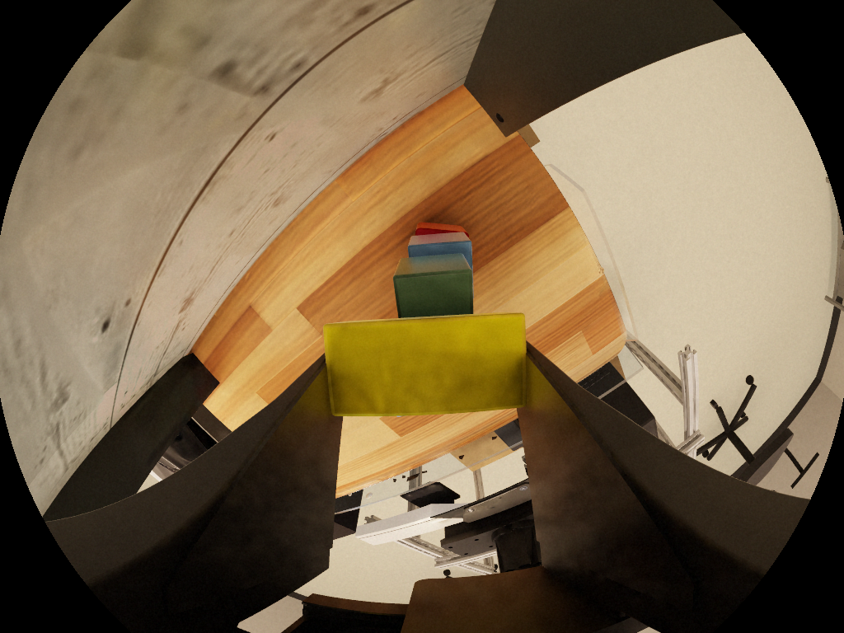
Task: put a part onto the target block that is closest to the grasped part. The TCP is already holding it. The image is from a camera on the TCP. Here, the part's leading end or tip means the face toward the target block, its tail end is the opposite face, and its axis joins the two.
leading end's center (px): (427, 354)
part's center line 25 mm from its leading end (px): (425, 366)
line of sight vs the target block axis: 23 degrees
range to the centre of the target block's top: 11.2 cm
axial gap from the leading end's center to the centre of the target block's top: 6.9 mm
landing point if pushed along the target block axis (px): (427, 345)
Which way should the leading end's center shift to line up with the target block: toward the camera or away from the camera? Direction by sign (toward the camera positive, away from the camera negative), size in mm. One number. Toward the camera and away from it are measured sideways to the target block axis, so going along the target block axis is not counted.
+15.3
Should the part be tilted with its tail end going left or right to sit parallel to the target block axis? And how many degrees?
0 degrees
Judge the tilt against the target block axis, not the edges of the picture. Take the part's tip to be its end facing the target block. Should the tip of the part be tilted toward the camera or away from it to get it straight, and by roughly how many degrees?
Toward the camera, 24°
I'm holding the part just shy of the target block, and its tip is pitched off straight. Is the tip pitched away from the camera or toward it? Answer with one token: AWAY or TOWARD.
AWAY
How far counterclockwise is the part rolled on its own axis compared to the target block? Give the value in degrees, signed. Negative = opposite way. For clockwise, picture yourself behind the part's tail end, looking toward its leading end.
-2
